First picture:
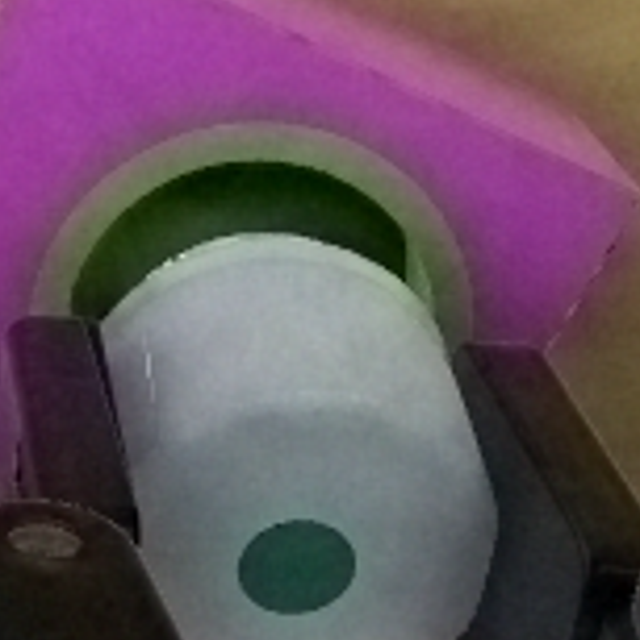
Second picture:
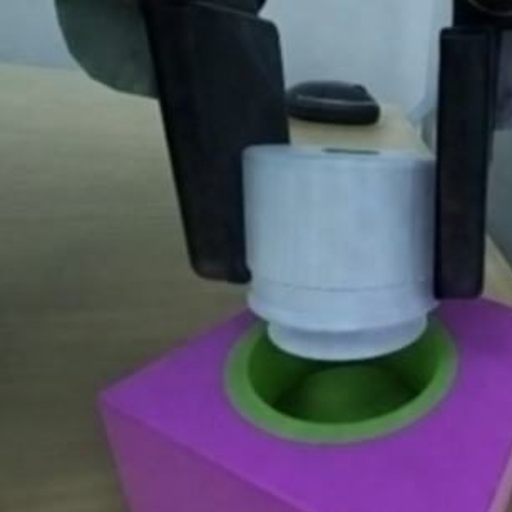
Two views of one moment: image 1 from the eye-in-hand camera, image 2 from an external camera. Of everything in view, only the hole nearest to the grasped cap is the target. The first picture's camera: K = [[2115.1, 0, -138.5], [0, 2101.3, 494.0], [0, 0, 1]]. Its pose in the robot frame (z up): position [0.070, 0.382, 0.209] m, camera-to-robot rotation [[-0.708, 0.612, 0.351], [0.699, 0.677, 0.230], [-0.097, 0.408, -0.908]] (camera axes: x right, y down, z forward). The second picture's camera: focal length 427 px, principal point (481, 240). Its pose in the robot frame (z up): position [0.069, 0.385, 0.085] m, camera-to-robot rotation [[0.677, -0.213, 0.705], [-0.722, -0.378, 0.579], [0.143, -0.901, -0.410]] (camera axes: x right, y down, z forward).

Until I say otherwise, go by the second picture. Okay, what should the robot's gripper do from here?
Tilt the grasped cap's rear end 11 degrees toward the camera, pivoting on its leading end. Shift the grasped cap 1 mm toward the camera. Then slide it straight in.

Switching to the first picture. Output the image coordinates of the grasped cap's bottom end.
(251, 366)

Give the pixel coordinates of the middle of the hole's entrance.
(248, 336)

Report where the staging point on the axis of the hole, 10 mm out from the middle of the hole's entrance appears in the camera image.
(256, 377)

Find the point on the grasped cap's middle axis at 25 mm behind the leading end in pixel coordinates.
(289, 538)

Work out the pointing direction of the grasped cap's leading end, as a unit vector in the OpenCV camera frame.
[0.04, -0.57, 0.82]

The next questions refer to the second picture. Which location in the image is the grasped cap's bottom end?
(351, 322)

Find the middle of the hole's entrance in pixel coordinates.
(349, 351)

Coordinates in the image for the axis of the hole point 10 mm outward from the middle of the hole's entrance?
(350, 303)

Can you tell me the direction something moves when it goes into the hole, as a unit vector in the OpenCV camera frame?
[-0.14, 0.90, 0.41]

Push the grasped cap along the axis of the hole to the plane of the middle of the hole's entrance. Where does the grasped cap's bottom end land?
(350, 349)

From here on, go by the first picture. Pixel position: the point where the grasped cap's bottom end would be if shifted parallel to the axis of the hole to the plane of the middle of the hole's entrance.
(246, 343)

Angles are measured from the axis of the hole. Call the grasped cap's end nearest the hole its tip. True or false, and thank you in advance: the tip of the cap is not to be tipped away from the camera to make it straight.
False

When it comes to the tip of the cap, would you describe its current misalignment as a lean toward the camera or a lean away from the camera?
Toward

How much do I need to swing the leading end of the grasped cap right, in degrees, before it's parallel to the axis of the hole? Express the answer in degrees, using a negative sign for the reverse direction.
1
